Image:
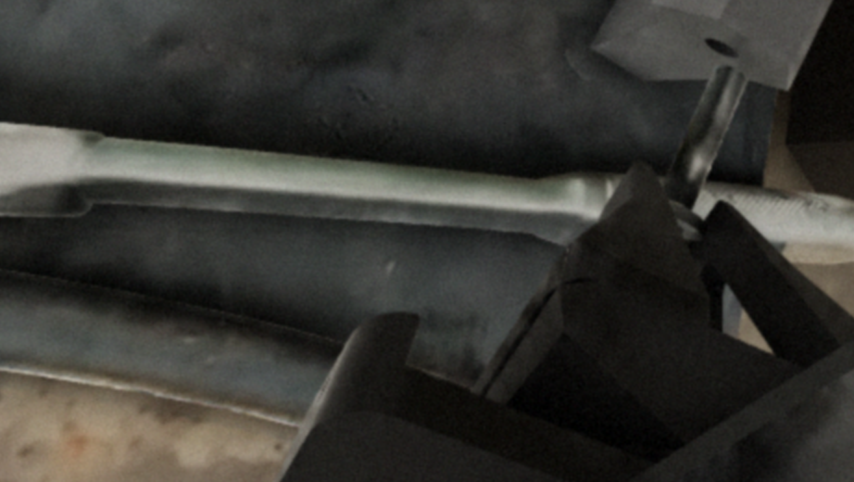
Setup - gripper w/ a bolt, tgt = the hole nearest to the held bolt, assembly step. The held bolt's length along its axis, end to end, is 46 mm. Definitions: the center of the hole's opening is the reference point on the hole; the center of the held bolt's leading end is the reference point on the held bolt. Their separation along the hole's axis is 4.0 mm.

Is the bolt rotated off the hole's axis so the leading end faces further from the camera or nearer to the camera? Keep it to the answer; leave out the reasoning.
Further
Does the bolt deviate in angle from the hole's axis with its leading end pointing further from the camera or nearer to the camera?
Further
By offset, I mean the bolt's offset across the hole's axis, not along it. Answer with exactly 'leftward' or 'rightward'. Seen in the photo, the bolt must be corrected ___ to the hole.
leftward
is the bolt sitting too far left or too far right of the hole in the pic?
too far right
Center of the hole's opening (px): (721, 48)
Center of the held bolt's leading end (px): (732, 72)
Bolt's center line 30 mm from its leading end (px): (678, 195)
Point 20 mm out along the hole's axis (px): (680, 126)
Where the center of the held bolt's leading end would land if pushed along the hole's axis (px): (740, 57)
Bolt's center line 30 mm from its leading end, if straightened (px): (669, 194)
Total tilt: 8.0 degrees
